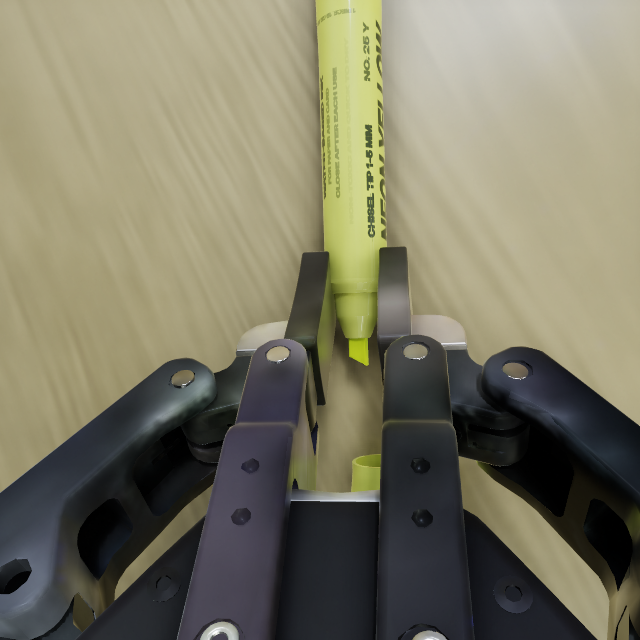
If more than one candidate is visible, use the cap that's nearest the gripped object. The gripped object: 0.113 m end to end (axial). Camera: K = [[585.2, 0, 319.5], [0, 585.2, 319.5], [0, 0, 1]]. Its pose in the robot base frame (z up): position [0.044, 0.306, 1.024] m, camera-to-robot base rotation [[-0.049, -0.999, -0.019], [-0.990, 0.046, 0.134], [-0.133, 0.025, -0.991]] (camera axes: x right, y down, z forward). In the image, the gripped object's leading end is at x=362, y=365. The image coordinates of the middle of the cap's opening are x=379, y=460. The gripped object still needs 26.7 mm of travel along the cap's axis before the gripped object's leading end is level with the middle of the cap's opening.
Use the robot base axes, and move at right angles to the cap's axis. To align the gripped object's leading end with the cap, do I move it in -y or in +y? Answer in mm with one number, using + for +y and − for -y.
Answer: -3.2
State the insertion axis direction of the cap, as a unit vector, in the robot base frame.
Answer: [-1.00, 0.00, 0.00]
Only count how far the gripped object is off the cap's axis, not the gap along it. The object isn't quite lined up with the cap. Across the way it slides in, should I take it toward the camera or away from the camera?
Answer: away
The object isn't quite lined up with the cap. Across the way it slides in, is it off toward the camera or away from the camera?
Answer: toward
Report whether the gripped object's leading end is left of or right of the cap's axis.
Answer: left
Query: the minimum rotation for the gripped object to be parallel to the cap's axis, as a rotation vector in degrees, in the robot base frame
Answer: [0, 0, 1]
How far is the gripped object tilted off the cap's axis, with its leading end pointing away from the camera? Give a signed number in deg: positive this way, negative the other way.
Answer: 0.5
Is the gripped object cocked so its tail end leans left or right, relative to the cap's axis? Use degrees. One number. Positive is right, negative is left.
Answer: 1.1
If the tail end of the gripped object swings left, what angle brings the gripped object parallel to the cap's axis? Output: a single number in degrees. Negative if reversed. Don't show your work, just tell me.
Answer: 1.1
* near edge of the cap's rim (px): x=379, y=467
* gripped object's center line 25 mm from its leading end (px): x=359, y=273
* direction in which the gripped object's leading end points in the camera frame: [0.03, 1.00, 0.02]
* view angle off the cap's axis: 75.5°
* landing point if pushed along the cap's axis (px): x=367, y=463
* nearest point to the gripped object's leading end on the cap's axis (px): x=374, y=363
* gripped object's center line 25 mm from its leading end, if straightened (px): x=358, y=273
